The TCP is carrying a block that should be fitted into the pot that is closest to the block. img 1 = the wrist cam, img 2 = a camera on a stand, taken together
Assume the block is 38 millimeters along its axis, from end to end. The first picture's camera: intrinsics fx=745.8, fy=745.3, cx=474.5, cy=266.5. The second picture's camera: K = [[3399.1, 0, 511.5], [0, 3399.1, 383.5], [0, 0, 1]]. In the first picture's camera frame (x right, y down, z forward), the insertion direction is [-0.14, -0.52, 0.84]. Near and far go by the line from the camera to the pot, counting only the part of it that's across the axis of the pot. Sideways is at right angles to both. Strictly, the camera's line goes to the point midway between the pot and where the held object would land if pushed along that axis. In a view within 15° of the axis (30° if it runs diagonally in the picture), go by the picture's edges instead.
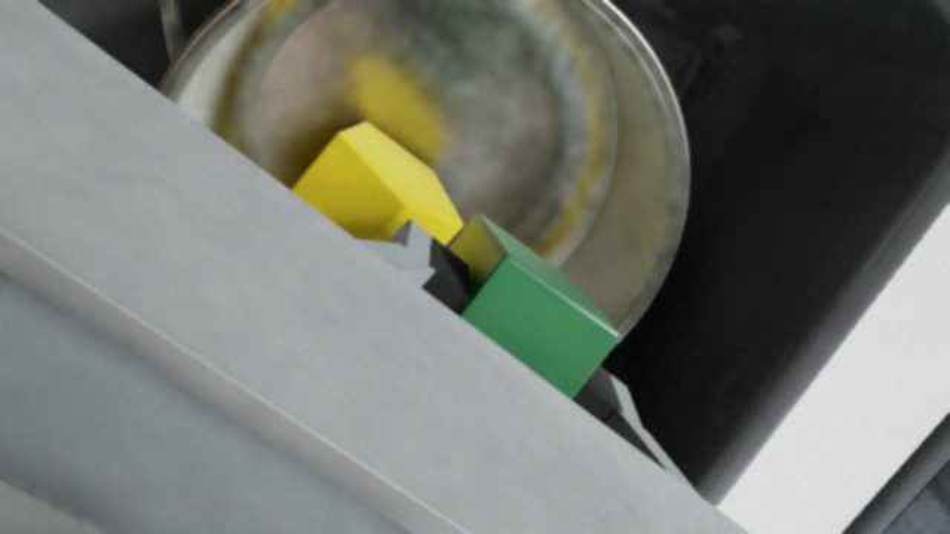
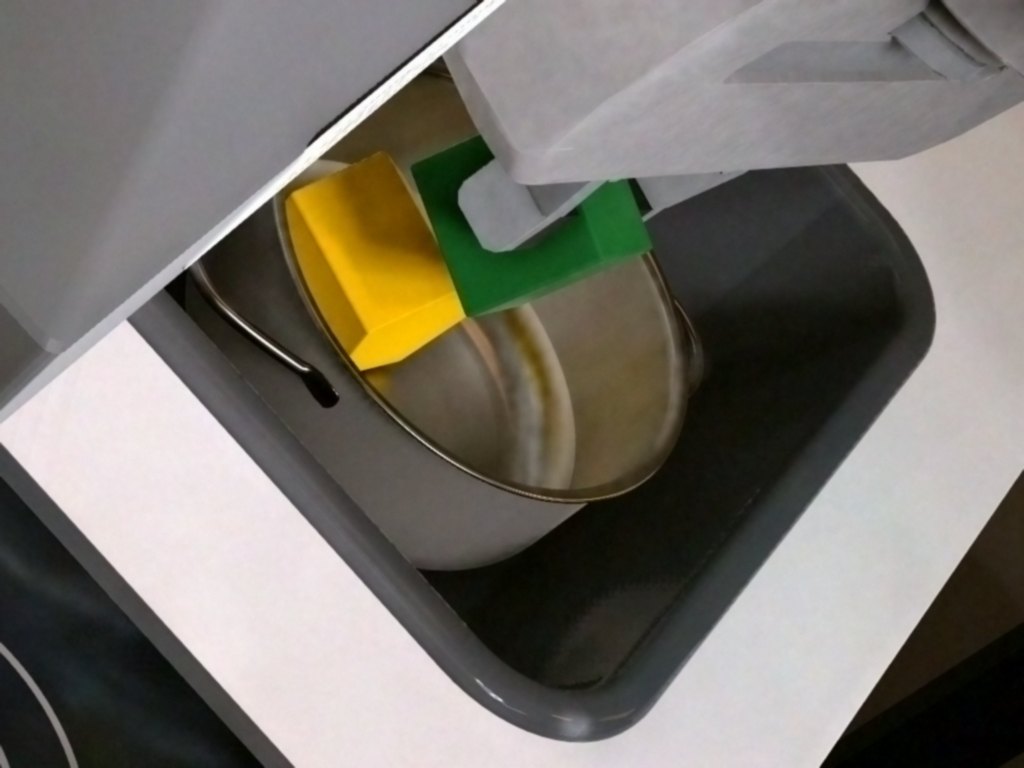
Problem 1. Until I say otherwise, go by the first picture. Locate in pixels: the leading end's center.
(473, 311)
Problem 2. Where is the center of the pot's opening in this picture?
(426, 230)
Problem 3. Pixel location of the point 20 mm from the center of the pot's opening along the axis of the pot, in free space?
(435, 278)
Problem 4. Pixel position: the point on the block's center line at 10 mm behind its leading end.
(480, 326)
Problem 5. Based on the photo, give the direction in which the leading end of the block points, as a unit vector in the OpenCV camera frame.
[-0.13, -0.25, 0.96]
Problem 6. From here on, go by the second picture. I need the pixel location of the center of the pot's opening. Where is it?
(488, 272)
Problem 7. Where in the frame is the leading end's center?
(464, 237)
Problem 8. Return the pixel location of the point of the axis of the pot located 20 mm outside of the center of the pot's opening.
(541, 227)
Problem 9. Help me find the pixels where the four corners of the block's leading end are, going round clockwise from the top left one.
(407, 165), (463, 157), (519, 306), (465, 319)
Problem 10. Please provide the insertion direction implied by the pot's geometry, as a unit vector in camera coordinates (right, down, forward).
[-0.61, 0.49, 0.62]
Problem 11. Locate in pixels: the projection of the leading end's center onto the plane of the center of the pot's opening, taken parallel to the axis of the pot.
(433, 264)
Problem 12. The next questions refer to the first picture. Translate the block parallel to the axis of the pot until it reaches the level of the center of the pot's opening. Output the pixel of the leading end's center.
(466, 282)
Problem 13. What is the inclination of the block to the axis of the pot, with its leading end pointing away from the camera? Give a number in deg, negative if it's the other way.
16.5
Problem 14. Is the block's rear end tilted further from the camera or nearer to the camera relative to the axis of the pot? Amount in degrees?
Nearer, 16.5°
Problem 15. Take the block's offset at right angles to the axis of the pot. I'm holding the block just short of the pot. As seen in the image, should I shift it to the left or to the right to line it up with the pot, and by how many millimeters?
To the left, 6.2 mm
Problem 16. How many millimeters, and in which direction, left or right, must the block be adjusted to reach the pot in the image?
6.2 mm, left
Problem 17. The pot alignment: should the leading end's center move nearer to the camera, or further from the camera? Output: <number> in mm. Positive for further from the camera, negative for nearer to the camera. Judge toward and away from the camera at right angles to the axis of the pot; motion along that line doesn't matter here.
-15.8
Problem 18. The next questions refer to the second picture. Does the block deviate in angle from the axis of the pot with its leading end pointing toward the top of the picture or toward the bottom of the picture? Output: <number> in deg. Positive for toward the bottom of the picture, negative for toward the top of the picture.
-15.0
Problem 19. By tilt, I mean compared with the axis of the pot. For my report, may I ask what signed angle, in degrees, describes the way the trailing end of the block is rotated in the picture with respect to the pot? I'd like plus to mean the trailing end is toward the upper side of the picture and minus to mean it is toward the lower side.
-15.0°
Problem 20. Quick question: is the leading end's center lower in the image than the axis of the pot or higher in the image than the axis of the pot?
Higher
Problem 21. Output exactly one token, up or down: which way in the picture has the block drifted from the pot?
up
